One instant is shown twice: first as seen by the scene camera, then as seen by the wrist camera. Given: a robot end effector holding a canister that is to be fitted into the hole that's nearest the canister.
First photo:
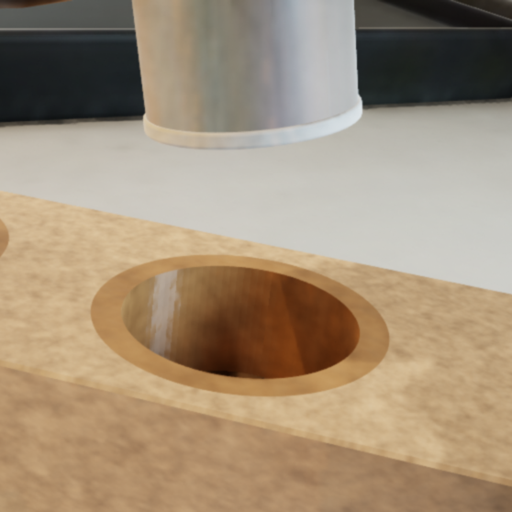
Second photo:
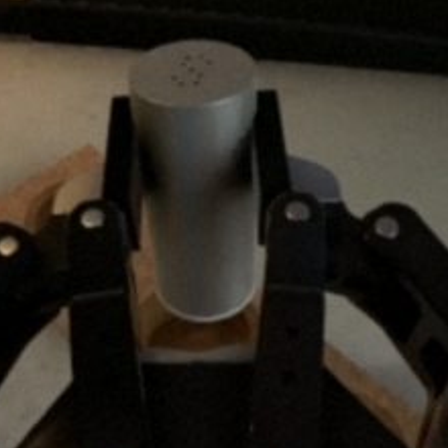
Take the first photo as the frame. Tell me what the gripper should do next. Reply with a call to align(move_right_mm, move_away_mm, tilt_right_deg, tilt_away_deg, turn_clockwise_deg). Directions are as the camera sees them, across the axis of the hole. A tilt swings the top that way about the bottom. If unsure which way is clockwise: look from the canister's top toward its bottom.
align(1.7, -1.6, 11, -2, 0)
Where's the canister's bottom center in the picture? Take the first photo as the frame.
(253, 120)
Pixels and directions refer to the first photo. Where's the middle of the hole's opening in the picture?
(241, 316)
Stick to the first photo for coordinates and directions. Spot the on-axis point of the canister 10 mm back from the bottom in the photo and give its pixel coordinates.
(247, 54)
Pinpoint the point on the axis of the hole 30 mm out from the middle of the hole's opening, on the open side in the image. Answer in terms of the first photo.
(262, 139)
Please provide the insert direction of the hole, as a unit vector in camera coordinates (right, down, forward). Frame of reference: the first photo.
[-0.11, 0.91, 0.41]
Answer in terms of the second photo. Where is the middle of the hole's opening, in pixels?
(198, 332)
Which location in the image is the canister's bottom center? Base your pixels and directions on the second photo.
(205, 282)
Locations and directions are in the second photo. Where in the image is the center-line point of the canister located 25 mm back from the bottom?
(201, 228)
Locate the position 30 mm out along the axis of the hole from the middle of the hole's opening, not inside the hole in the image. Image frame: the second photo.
(206, 291)
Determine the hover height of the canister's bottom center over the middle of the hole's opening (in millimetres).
32.2
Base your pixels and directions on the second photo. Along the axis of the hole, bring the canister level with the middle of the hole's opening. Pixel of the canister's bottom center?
(196, 327)
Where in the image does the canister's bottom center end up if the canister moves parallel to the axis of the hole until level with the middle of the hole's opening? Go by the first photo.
(231, 310)
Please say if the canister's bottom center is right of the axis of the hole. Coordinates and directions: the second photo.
No
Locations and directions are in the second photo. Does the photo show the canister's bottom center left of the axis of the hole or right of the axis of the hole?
Left
